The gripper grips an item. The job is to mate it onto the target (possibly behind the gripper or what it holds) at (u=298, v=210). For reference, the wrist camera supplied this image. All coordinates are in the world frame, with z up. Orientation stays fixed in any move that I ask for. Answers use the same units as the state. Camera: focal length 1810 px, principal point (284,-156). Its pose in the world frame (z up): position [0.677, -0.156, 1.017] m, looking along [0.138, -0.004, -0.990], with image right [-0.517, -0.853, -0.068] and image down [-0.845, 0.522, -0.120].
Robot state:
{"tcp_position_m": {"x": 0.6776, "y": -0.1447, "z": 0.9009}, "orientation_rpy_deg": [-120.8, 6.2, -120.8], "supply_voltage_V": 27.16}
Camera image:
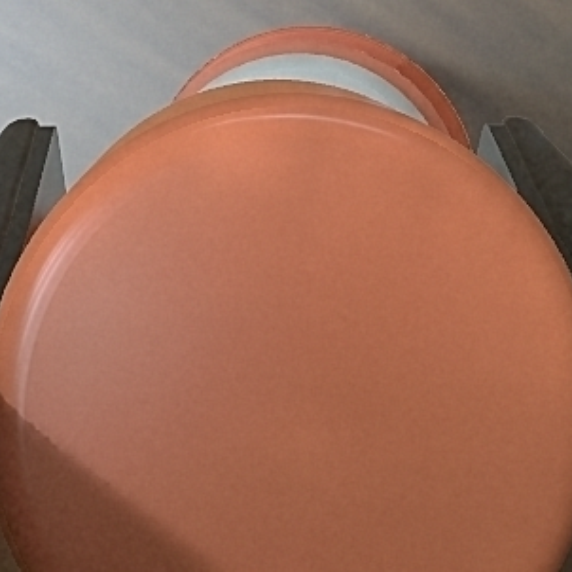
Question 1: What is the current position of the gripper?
{"x": 0.6776, "y": -0.1447, "z": 0.9009}

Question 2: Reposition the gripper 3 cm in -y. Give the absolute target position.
{"x": 0.6776, "y": -0.1747, "z": 0.9009}
